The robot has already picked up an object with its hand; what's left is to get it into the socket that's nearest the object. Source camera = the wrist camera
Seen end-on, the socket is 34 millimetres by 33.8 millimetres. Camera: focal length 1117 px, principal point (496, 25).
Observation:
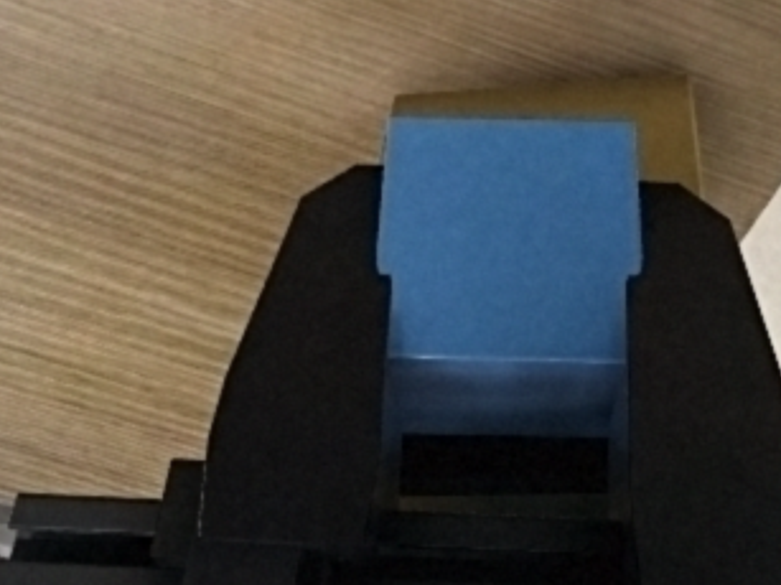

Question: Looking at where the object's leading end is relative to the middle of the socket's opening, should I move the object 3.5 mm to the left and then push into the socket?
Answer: No. Swing the object's rear end 4° to the left and 24° further from the camera, pivoting on its leading end. Then make that move, and guide it straight in.
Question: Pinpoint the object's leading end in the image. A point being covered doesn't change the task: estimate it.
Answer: (507, 323)
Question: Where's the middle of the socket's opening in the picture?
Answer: (491, 371)
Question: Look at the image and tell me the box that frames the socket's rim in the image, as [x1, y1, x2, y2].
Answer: [352, 278, 613, 479]
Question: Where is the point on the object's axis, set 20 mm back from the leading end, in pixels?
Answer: (508, 266)
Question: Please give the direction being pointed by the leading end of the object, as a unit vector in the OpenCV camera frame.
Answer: [0.00, 0.57, 0.82]
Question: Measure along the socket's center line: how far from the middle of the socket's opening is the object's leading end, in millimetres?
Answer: 9.7 mm
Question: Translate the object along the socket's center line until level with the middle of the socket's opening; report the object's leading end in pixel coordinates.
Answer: (517, 372)
